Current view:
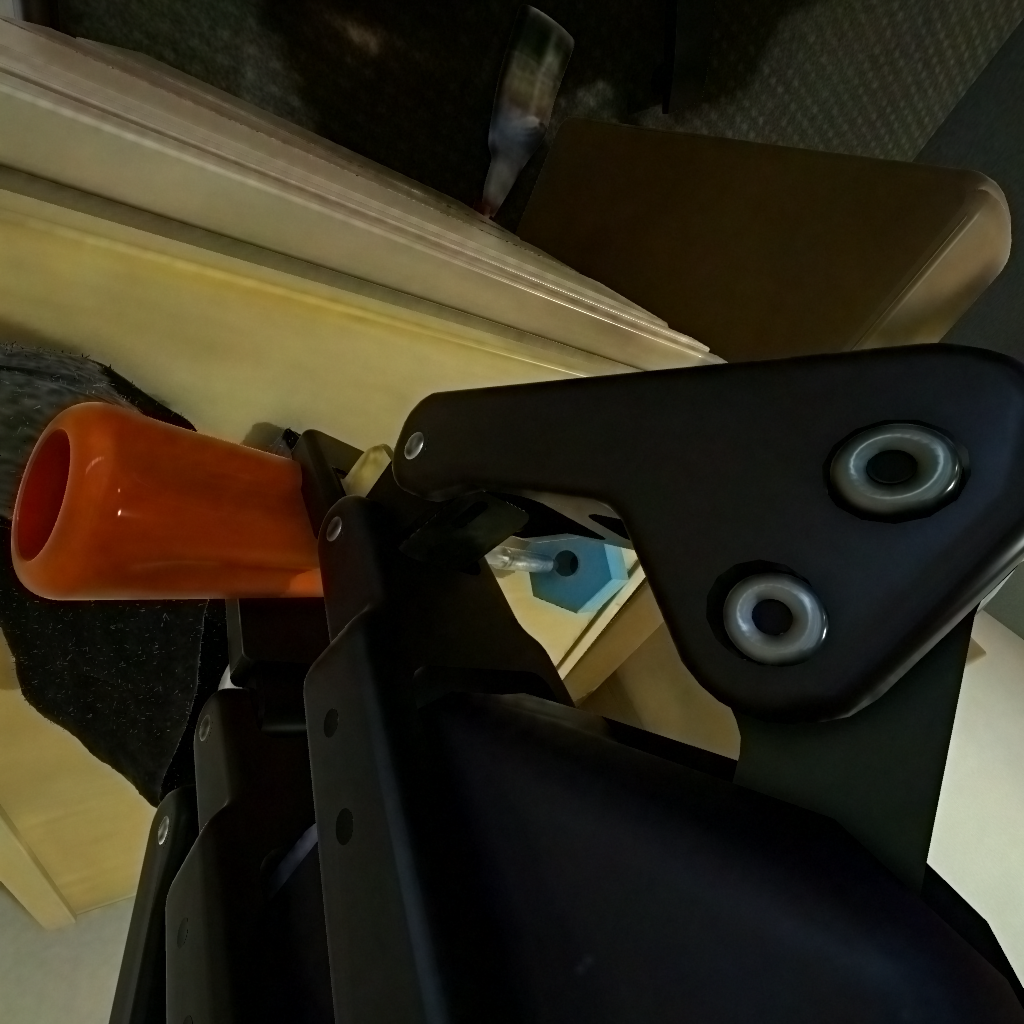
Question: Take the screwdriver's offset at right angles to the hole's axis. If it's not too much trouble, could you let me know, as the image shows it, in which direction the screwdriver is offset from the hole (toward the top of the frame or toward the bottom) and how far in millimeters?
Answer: Toward the bottom of the frame, 2 mm
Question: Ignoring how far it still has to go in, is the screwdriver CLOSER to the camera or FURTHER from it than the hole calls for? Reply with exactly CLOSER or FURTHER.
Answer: FURTHER
